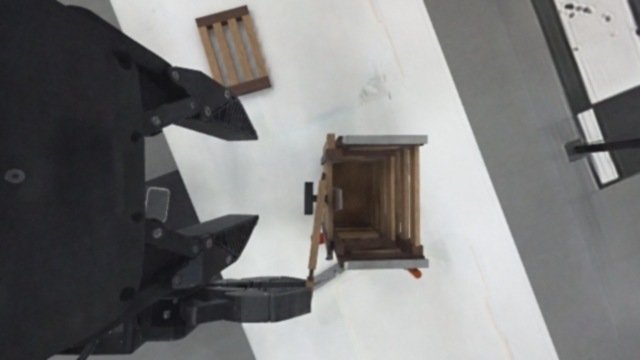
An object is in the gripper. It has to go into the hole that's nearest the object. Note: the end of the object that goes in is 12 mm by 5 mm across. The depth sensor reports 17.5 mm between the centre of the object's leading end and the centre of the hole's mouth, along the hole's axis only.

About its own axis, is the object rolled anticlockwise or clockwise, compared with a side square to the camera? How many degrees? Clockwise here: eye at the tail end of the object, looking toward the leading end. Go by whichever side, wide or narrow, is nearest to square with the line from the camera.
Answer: Hard to tell from this view: probably between 23° clockwise and 25° anticlockwise. I'd look again from closer, or from another side.

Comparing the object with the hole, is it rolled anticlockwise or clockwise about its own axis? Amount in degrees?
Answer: Hard to tell from this view: somewhere between 23° clockwise and 25° anticlockwise. I'd look again from closer, or from another side.

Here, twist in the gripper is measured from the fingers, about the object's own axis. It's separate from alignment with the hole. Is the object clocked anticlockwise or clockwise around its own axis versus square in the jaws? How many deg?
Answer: Can't tell exactly from this view: probably between 6° clockwise and 41° anticlockwise. A closer look or another angle would help.

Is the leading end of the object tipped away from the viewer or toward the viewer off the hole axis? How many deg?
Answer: away, 8°

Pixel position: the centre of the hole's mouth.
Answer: [331, 159]

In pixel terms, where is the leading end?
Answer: [323, 172]

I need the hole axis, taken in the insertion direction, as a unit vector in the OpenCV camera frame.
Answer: [-0.01, -1.00, -0.01]

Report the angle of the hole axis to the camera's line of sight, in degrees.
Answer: 86°

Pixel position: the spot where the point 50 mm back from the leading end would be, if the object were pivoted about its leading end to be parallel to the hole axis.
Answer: [324, 214]

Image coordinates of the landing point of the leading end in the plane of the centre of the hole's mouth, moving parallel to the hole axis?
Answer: [323, 158]
